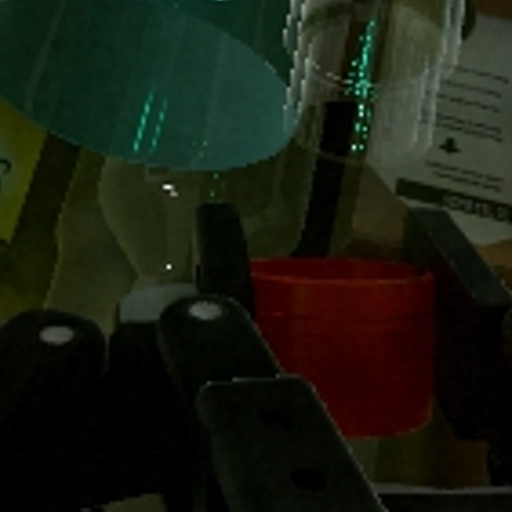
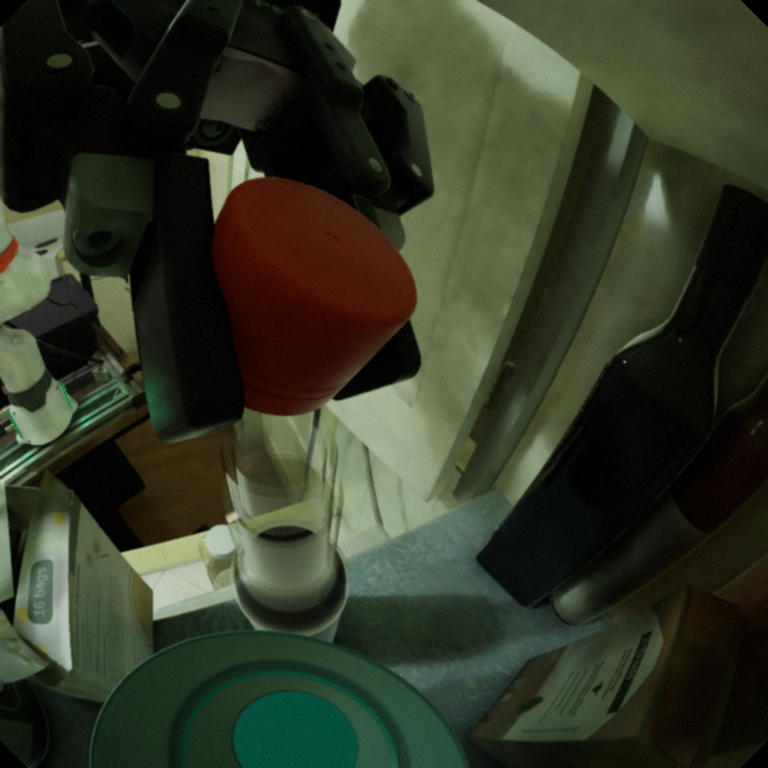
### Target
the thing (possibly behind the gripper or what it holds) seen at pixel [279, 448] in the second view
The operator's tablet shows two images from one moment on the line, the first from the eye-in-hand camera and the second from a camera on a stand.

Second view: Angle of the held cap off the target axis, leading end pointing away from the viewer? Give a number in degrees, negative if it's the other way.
17
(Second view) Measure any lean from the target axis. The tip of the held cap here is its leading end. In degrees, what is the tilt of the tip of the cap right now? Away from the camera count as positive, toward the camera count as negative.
+17°
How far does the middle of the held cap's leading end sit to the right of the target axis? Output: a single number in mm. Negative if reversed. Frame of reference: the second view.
-1.8
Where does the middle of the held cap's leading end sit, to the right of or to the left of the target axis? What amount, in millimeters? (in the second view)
1.8 mm left
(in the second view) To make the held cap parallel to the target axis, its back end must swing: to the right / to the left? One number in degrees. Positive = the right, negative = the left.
-23
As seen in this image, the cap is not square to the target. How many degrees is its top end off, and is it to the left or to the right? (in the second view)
23 degrees, to the right
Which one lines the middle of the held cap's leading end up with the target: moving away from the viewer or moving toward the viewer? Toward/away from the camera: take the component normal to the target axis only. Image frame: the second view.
toward
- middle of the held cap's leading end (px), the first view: [332, 268]
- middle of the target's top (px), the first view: [354, 132]
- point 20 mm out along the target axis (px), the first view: [337, 236]
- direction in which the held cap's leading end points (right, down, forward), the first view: [0.02, -1.00, 0.05]
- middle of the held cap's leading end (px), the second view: [266, 336]
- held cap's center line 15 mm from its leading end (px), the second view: [306, 274]
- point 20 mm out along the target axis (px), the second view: [276, 374]
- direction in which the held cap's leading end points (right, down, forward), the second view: [-0.59, 0.53, 0.61]
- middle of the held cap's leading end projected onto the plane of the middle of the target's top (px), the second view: [270, 440]
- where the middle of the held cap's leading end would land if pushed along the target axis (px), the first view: [356, 124]
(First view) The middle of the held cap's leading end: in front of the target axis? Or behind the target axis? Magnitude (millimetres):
2.9 mm in front
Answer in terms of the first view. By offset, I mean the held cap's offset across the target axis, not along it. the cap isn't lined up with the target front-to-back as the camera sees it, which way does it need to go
back, away from the camera
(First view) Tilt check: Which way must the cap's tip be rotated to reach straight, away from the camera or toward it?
The tip must be rotated 27° away from the camera.
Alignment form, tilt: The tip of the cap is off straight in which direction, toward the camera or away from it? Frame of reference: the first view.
The tip is off straight by 27° toward the camera.
